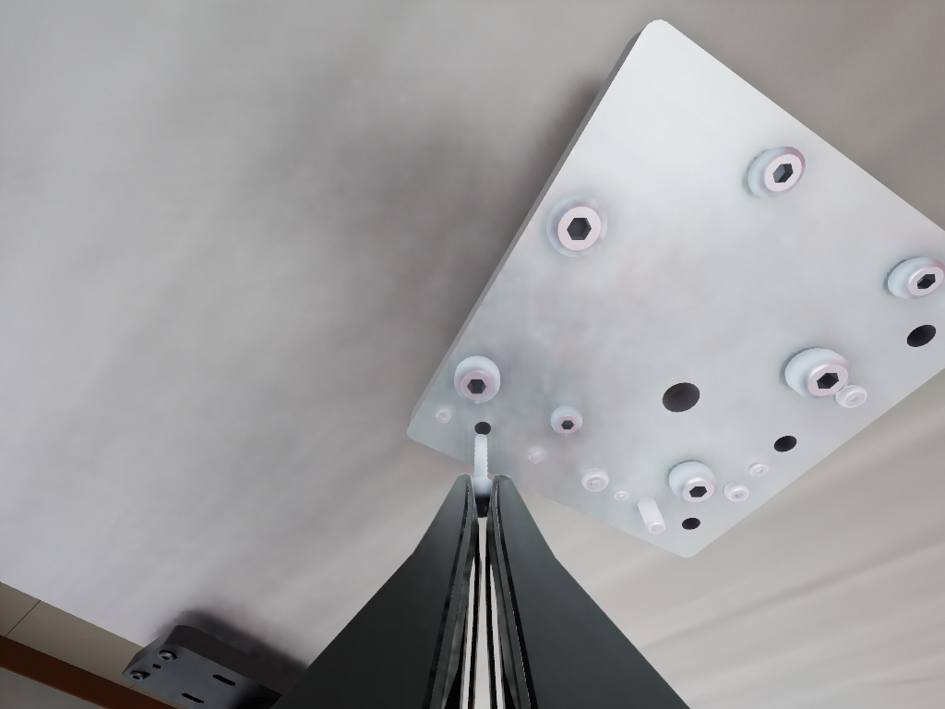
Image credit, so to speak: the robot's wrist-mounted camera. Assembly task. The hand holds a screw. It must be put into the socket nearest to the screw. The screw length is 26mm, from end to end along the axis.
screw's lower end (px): (481, 437)
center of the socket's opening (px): (482, 428)
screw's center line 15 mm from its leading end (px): (480, 475)
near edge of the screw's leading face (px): (481, 433)
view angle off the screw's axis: 40°
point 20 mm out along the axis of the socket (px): (480, 478)
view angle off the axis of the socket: 39°
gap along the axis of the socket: 1.9 mm
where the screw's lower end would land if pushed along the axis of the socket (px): (481, 433)
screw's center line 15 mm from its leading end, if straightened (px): (479, 475)
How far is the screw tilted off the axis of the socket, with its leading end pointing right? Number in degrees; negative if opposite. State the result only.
-1
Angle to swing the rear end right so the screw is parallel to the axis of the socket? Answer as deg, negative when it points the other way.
-1
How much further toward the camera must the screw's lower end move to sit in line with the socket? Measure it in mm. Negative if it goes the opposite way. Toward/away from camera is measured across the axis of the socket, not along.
+2.1
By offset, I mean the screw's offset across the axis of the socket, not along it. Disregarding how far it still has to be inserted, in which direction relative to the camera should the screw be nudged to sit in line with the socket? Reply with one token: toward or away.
toward
